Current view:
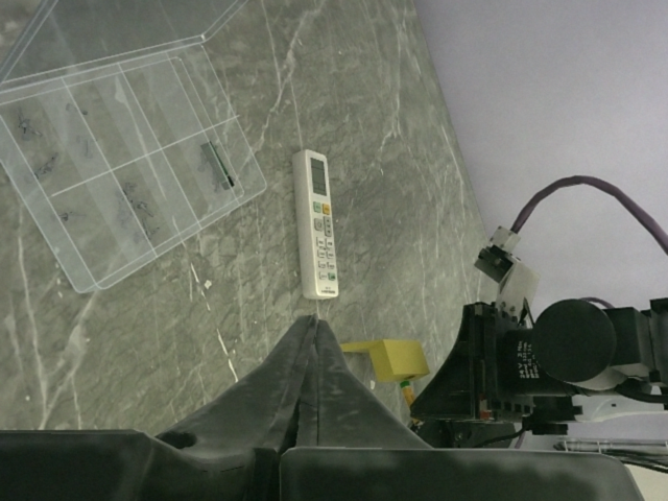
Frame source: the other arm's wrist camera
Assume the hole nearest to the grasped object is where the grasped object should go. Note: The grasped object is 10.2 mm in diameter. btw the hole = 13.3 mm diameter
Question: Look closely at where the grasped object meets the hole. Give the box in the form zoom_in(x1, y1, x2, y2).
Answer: zoom_in(330, 330, 440, 440)
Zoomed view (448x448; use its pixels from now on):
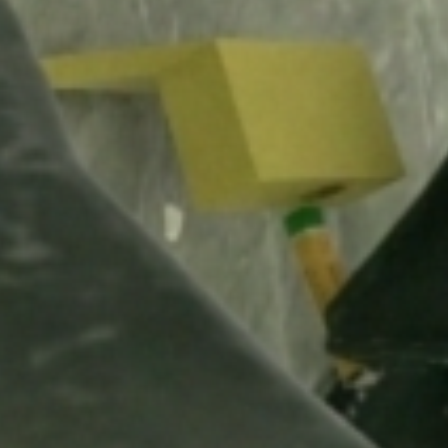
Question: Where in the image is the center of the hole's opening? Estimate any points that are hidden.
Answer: (321, 193)
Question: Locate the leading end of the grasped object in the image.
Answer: (299, 210)
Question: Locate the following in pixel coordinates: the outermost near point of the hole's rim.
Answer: (319, 188)
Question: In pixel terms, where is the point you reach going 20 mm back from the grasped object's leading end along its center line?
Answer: (328, 285)
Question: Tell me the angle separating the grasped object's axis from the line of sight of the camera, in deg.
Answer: 70
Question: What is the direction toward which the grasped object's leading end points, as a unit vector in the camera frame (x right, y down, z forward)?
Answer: [-0.28, -0.77, 0.57]
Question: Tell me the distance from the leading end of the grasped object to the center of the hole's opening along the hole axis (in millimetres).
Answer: 2
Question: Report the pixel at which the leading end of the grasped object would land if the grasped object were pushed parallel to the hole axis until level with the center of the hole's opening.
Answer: (296, 201)
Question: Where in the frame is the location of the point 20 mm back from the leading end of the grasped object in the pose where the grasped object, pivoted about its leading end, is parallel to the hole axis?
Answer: (324, 290)
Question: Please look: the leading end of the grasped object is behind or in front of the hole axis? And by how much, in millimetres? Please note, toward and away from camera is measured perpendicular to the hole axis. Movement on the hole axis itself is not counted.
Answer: Hard to tell from this view: somewhere between 8 mm in front and 12 mm behind. A closer look or another angle would help.
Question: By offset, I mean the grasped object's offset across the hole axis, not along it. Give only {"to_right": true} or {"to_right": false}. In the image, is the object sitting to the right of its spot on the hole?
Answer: {"to_right": false}
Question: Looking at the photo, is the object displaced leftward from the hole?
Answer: Yes
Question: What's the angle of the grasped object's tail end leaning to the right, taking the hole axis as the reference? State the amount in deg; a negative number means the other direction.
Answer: +4
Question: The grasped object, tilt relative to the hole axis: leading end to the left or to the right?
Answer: left
